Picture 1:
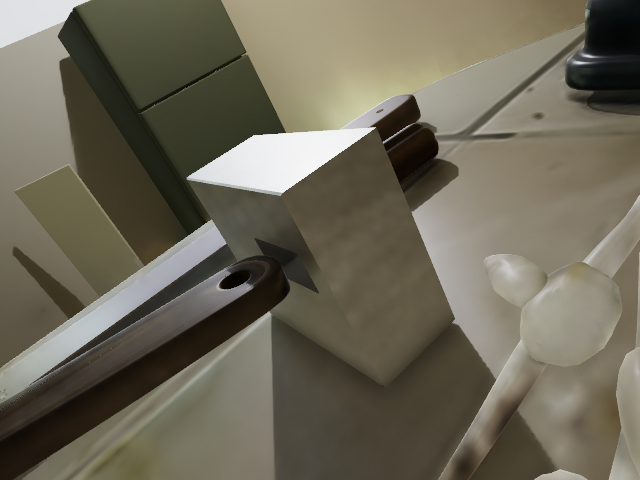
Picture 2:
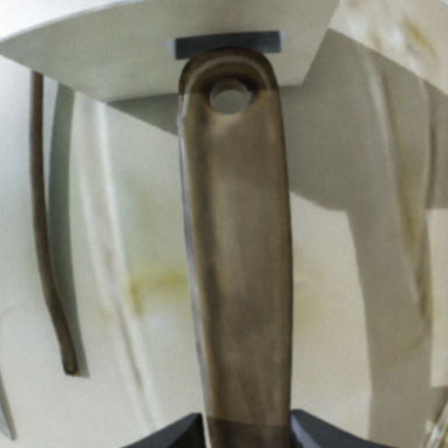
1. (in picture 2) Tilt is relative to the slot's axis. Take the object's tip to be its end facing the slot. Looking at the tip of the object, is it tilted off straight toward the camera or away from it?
Away
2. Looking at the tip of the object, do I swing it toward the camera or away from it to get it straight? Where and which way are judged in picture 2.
Toward
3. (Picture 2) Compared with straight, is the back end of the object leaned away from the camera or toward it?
Toward the camera
